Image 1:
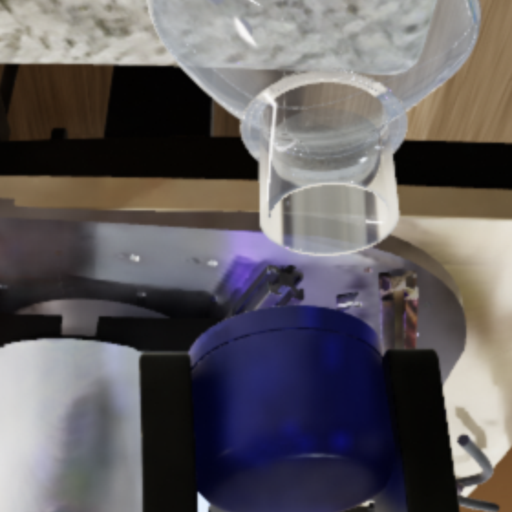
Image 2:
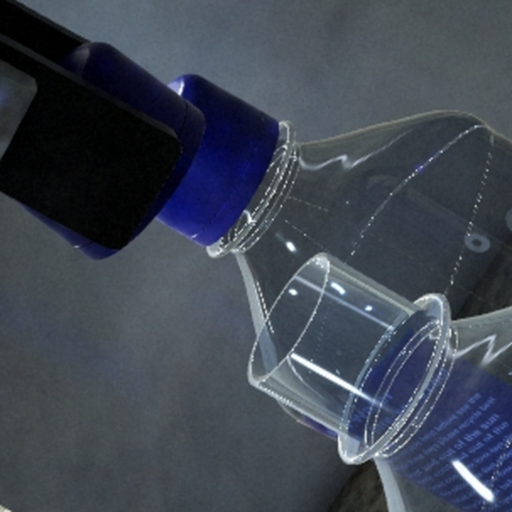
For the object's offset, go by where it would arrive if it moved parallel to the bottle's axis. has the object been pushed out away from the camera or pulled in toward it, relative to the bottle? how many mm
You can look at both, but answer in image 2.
pushed out away from the camera, 8.0 mm
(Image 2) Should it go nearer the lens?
Yes
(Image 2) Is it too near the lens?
No
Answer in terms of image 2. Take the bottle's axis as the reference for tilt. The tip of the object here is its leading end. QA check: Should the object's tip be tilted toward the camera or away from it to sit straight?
The tip should be tilted 4° toward the camera.
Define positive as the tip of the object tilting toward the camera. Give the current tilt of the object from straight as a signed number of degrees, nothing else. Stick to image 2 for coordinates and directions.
-4
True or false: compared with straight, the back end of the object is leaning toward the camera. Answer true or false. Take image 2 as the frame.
true
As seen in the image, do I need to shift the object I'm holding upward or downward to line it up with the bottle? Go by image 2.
downward
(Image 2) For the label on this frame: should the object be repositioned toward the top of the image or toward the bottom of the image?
Bottom
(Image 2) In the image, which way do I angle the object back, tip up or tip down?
Tip up
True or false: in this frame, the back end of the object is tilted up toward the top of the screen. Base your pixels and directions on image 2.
True
